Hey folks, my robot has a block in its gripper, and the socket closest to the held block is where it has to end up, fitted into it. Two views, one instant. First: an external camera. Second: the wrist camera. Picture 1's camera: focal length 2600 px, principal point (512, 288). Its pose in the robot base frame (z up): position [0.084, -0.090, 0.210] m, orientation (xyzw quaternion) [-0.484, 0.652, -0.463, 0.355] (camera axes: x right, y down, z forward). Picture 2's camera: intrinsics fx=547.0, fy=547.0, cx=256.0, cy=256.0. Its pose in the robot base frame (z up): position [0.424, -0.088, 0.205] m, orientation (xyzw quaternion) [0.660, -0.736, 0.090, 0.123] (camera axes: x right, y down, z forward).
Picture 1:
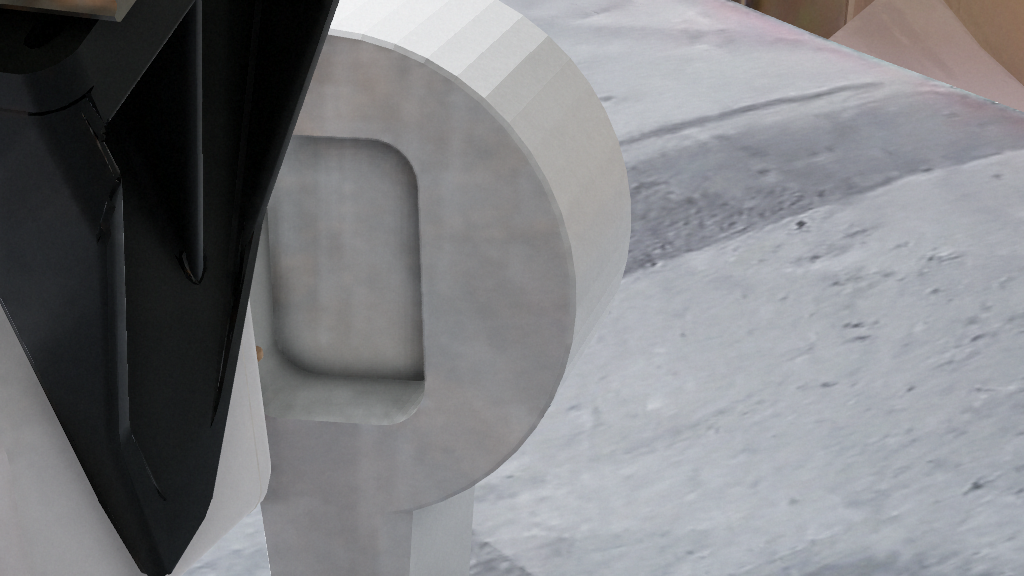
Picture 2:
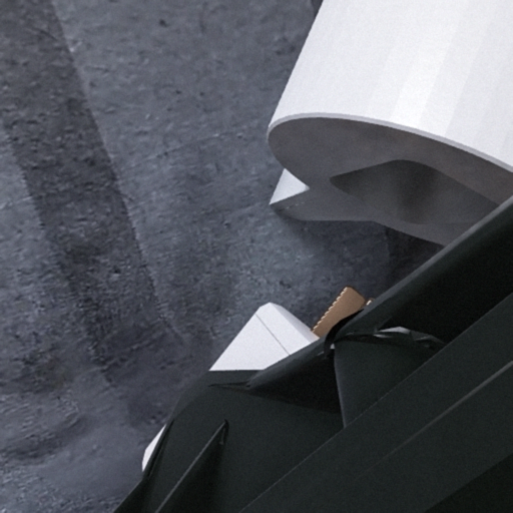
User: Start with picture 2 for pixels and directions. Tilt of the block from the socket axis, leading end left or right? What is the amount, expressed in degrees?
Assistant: right, 16 deg
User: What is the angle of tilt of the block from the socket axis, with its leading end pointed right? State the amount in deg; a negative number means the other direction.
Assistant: 16
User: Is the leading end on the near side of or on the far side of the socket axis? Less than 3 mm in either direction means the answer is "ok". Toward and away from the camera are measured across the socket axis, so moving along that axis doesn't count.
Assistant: near side
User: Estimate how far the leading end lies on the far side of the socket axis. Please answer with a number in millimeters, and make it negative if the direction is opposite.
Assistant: -5.7
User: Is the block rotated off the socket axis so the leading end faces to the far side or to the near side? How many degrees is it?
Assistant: near side, 1 deg
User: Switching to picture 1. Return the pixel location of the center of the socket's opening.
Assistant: (323, 281)
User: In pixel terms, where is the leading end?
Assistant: (241, 305)
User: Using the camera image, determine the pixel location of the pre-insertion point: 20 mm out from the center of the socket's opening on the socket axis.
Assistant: (277, 327)
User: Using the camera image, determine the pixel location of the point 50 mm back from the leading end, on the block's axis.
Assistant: (11, 491)
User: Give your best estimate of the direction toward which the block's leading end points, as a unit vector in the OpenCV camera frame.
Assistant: [0.46, -0.43, 0.78]
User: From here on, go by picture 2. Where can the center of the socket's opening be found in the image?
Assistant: (409, 197)
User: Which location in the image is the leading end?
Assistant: (369, 297)
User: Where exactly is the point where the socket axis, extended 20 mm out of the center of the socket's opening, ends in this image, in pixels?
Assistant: (377, 275)
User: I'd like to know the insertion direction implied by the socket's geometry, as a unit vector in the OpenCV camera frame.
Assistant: [0.39, -0.92, 0.09]
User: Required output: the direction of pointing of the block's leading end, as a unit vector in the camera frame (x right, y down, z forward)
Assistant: [0.63, -0.78, 0.01]
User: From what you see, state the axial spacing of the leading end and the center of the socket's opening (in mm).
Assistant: 26.0 mm
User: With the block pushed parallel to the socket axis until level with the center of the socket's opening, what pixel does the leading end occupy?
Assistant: (412, 189)
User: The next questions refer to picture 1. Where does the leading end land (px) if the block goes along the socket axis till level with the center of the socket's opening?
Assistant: (303, 246)
